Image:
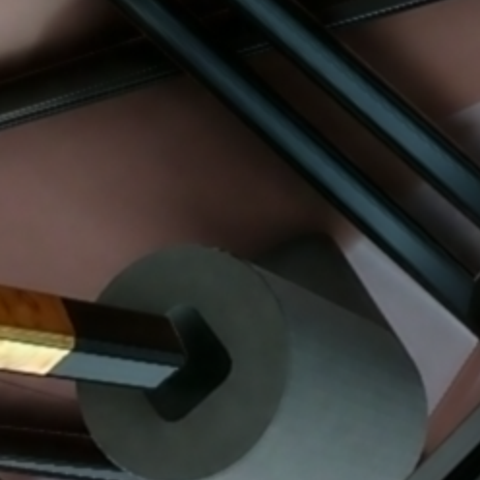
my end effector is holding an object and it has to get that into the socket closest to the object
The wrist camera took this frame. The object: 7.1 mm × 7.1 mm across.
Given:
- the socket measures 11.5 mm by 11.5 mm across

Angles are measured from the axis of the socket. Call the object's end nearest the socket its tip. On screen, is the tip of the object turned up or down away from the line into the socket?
up
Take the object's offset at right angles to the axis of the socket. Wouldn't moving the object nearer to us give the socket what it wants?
No
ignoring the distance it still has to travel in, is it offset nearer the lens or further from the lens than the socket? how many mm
nearer the lens, 3.1 mm
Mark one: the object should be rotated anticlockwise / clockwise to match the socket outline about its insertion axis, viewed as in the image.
anticlockwise
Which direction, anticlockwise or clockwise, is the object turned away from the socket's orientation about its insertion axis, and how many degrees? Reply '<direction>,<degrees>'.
clockwise,9
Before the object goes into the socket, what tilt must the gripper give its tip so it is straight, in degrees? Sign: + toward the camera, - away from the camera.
-12°
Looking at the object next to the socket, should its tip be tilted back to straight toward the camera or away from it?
Its tip should be tilted back away from the camera.
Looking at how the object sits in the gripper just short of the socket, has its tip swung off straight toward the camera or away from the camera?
Its tip has swung 12° toward the camera.
